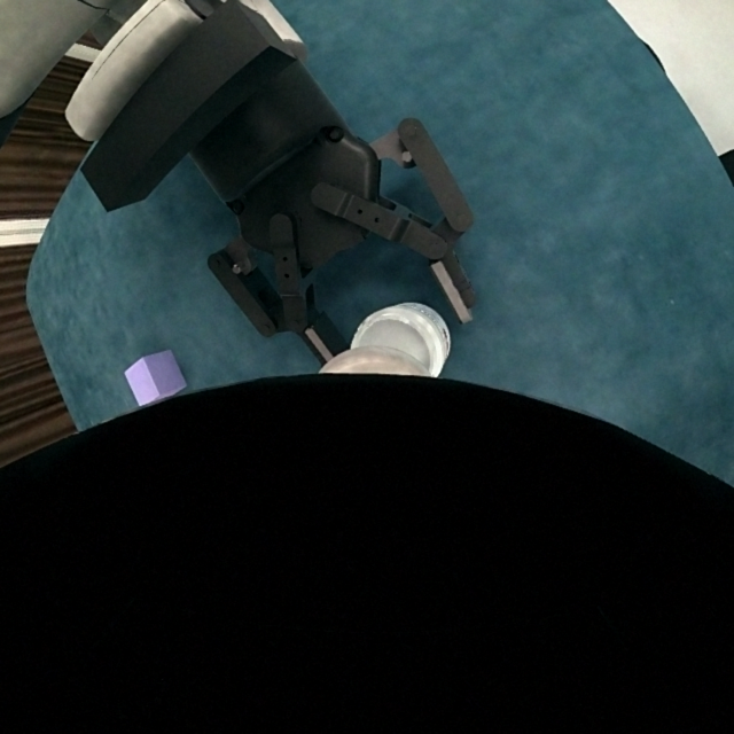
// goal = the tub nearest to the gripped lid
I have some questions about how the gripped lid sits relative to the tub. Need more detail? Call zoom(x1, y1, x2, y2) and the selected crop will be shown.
zoom(250, 220, 500, 470)
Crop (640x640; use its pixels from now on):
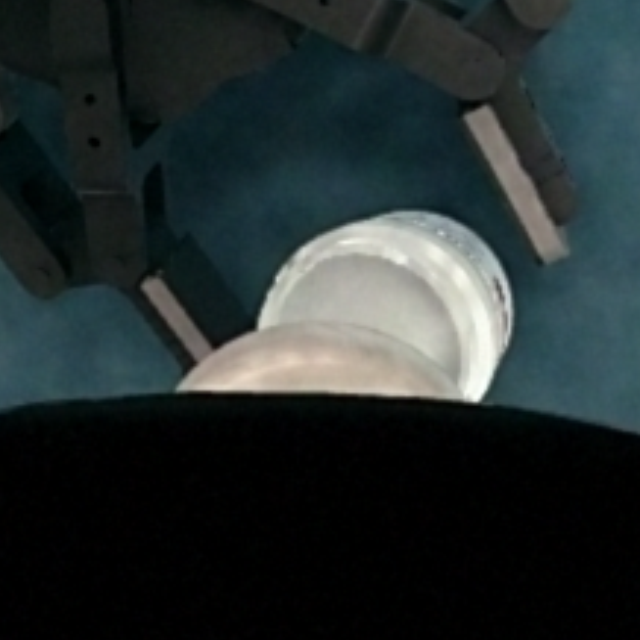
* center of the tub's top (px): (360, 355)
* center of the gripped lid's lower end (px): (317, 485)
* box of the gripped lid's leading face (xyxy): [147, 319, 486, 628]
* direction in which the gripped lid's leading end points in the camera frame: [0.02, -0.32, 0.95]
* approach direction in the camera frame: [0.34, -0.25, 0.91]
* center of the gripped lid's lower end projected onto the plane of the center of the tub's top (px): (381, 414)

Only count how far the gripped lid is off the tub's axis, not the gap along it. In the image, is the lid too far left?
No

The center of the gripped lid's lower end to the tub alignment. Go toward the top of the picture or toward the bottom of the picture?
up

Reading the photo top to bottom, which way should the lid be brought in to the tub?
Toward the top

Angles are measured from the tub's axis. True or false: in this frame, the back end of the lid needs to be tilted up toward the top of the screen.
True

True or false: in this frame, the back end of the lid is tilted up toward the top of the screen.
False

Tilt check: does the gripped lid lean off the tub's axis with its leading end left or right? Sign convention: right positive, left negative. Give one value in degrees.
-19

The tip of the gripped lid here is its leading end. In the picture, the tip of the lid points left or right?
left
